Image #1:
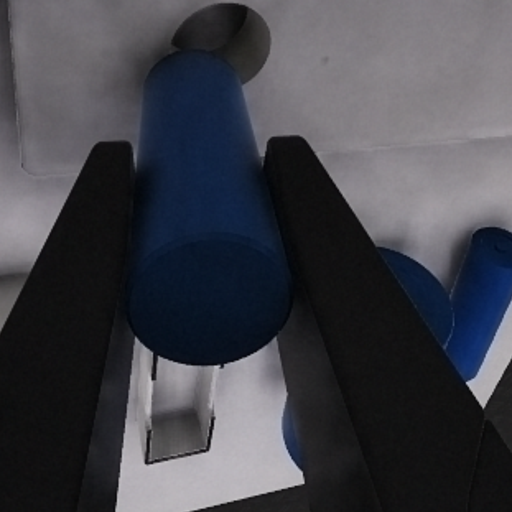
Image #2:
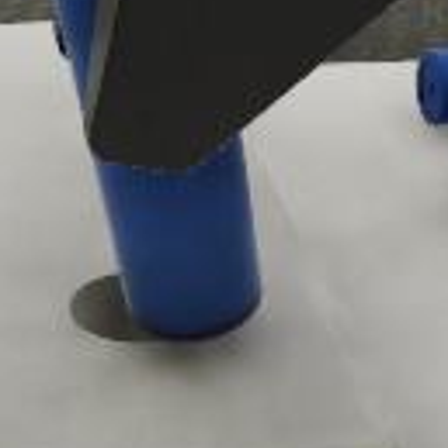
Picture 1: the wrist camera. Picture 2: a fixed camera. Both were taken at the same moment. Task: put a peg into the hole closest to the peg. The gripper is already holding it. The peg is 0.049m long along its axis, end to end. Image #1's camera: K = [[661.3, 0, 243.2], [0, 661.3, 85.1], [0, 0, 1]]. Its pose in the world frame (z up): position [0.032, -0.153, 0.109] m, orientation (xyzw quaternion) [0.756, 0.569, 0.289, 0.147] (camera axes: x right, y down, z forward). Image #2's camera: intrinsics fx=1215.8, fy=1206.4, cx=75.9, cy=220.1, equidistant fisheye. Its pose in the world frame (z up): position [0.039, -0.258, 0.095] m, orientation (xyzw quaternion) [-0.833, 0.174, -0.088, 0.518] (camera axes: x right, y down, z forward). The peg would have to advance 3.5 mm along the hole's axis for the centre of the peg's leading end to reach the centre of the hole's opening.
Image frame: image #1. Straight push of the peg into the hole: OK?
No. Swing the peg's back end 5.5° to the right and 13.9° further from the camera, pivoting on its leading end. Shift the peg 7.1 mm to the right and 3.4 mm nearer to the camera. Then slide it straight in.
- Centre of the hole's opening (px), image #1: [221, 50]
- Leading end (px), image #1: [192, 94]
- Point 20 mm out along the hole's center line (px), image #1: [256, 123]
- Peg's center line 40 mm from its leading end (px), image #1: [205, 247]
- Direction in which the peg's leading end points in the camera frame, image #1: [-0.10, -0.39, 0.91]
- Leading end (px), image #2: [195, 297]
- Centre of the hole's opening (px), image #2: [139, 304]
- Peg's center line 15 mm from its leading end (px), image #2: [176, 197]
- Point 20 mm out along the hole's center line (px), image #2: [137, 153]
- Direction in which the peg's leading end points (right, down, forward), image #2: [0.20, 0.77, 0.61]
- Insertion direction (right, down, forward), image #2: [0.03, 0.89, 0.45]
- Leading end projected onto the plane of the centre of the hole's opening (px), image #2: [194, 322]
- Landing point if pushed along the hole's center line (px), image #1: [188, 82]

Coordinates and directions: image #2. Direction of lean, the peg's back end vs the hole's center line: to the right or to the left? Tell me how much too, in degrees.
Left, 8.7°
